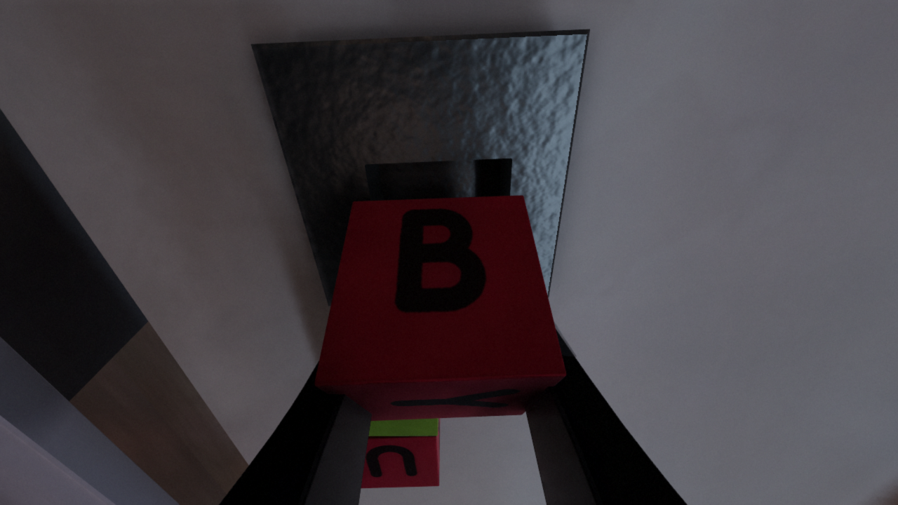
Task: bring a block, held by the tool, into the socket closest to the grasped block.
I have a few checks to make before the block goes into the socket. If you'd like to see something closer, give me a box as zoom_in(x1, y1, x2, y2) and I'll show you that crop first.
zoom_in(190, 45, 650, 505)
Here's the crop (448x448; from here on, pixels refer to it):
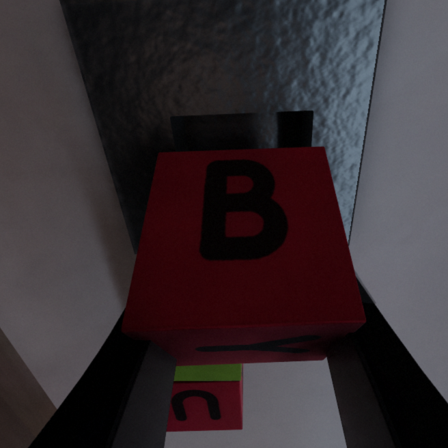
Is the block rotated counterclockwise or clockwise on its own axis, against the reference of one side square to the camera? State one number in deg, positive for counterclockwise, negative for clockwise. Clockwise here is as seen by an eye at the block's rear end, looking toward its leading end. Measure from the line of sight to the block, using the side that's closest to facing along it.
1
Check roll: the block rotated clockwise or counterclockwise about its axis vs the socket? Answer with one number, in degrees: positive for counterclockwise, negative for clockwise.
0
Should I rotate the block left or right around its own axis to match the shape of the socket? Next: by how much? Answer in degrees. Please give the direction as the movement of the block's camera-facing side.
0°
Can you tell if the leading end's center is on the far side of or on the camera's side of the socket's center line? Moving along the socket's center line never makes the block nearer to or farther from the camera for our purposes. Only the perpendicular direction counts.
Far side
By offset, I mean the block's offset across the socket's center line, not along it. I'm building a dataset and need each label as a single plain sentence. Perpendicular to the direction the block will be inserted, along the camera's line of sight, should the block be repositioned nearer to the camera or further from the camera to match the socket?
It should be repositioned nearer to the camera.
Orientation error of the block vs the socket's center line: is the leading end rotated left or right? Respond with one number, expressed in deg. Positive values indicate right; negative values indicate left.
-1
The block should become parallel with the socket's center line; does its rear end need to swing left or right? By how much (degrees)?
Left, 1°
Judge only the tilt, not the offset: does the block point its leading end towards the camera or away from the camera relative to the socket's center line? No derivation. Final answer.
Towards
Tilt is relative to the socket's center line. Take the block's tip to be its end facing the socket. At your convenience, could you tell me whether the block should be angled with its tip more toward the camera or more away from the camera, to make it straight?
Away
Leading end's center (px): x=244, y=197
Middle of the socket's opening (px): x=245, y=177
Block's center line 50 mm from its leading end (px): x=248, y=345
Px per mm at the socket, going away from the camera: 2.3
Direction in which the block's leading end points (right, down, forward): [-0.03, -0.81, 0.58]
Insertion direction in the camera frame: [-0.02, -0.50, 0.87]
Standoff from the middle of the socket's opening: 11 mm
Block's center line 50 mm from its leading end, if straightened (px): x=243, y=305
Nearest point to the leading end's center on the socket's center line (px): x=245, y=191
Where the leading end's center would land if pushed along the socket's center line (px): x=244, y=183
